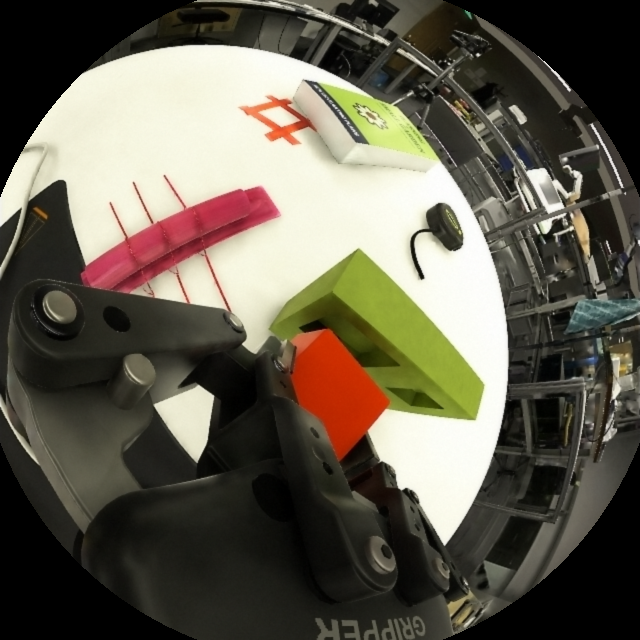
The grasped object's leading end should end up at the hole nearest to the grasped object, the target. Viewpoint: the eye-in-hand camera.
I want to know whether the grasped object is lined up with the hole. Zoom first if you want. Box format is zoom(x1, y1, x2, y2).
zoom(250, 240, 460, 450)
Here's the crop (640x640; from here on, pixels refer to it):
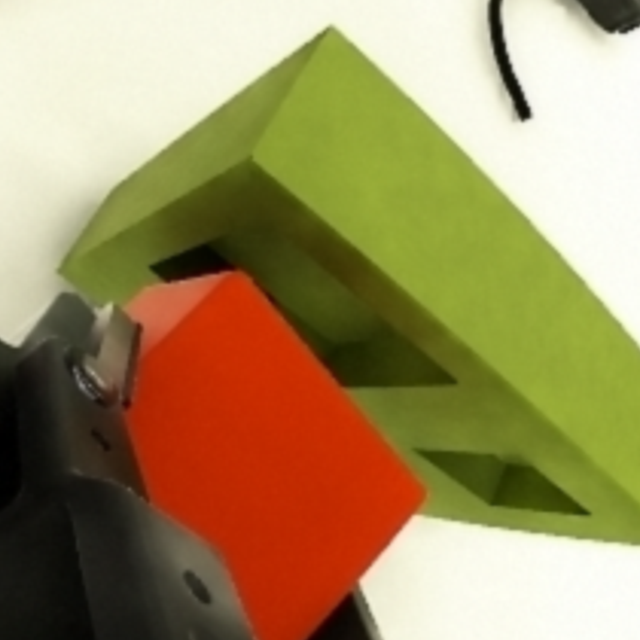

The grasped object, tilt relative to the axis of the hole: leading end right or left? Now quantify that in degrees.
right, 15 deg

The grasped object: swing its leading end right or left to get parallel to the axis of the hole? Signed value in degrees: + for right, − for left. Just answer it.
-15

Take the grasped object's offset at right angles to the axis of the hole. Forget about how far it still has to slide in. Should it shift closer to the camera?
No

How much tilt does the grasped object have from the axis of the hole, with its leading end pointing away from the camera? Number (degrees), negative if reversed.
-1

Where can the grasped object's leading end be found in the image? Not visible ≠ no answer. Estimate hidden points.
[276, 379]

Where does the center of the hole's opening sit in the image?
[292, 322]

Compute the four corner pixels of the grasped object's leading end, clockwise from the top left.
[148, 283], [242, 264], [436, 495], [297, 450]

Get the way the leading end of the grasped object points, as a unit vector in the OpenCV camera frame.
[0.69, -0.65, 0.33]

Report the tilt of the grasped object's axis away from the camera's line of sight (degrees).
75 deg

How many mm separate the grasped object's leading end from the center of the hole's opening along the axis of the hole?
15.4 mm

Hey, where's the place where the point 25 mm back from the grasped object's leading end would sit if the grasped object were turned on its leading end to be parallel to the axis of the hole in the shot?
[209, 502]

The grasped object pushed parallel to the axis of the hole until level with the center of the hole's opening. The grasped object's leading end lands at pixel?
[313, 308]

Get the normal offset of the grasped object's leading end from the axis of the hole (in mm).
11.4 mm
